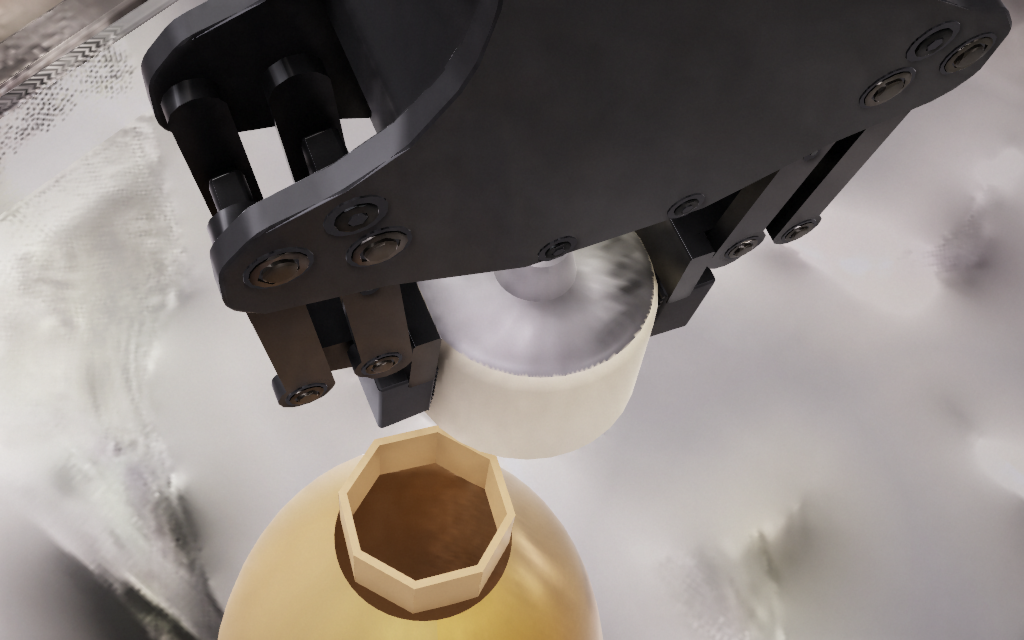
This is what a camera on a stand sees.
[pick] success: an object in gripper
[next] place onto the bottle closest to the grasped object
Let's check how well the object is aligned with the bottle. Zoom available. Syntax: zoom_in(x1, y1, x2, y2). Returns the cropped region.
zoom_in(290, 90, 840, 640)
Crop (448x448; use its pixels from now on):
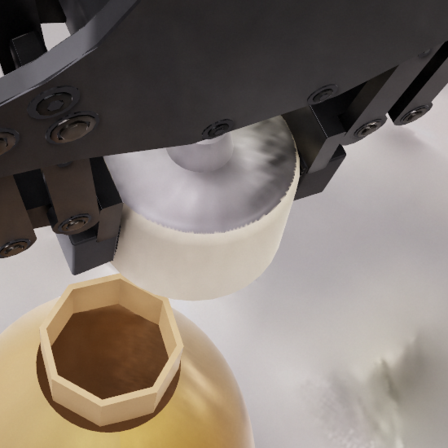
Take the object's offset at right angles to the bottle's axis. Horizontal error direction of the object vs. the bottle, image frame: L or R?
R
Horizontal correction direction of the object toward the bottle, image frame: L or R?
L
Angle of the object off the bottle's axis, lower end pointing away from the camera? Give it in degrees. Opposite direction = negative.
-1
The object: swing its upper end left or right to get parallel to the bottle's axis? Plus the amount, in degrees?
right, 1 deg
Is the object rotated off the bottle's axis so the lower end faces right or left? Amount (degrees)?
right, 1 deg
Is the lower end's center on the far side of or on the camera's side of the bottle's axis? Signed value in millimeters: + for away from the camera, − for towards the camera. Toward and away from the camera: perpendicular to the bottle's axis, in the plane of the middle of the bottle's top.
13
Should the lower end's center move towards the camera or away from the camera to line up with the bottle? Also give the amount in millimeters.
towards, 13 mm
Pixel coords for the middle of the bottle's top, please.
(111, 336)
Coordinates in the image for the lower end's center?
(188, 219)
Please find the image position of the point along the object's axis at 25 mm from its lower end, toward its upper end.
(200, 144)
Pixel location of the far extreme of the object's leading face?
(196, 144)
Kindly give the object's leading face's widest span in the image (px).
187 px
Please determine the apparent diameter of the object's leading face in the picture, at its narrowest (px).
158 px
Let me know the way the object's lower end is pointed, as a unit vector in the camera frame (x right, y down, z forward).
[-0.08, 0.55, 0.83]
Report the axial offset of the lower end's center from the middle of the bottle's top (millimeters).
32 mm
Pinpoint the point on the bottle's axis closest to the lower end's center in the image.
(116, 268)
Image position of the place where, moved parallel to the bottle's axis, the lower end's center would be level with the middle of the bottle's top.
(174, 292)
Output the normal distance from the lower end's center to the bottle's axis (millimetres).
18 mm
